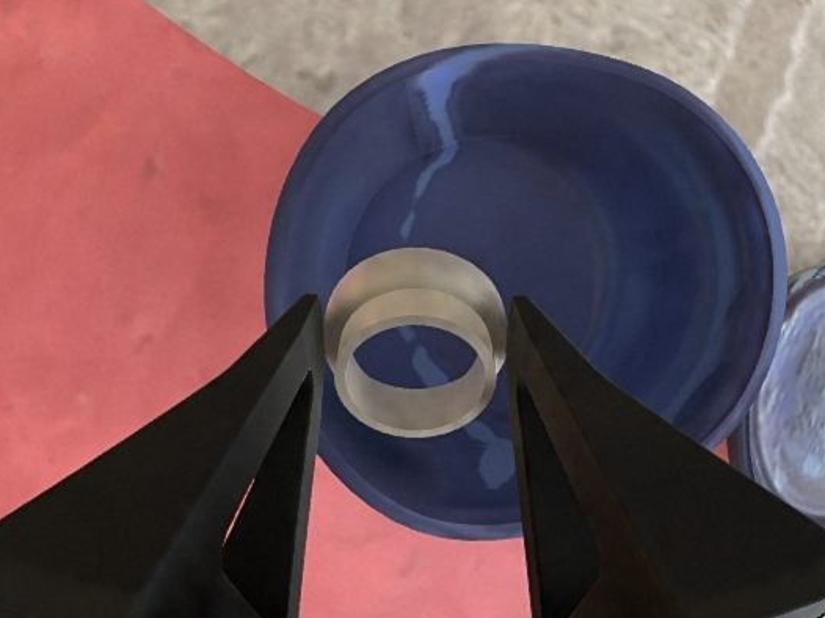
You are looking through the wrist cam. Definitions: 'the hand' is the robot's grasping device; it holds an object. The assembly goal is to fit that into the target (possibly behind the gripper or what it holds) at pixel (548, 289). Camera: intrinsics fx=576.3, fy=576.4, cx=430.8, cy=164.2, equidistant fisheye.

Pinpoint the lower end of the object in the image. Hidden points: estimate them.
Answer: x=415, y=327
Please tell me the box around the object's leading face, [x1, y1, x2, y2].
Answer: [326, 247, 504, 394]
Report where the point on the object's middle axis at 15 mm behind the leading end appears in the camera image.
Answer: x=415, y=371
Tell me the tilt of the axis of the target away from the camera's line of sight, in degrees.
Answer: 14°
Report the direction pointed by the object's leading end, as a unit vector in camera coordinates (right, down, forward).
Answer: [-0.02, -0.32, 0.95]
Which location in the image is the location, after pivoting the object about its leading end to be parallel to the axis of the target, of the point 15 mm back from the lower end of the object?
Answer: x=416, y=334
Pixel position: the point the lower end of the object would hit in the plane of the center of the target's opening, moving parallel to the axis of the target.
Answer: x=414, y=320
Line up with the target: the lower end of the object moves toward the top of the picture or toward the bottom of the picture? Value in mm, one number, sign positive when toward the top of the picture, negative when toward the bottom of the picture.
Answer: 7
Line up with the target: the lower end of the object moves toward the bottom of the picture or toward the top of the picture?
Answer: Up
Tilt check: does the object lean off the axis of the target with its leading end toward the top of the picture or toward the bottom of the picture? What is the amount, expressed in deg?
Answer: Up, 30°
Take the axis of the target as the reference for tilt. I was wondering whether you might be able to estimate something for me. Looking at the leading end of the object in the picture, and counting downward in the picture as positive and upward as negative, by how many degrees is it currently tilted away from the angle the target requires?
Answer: -30°
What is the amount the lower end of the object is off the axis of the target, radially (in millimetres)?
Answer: 34 mm
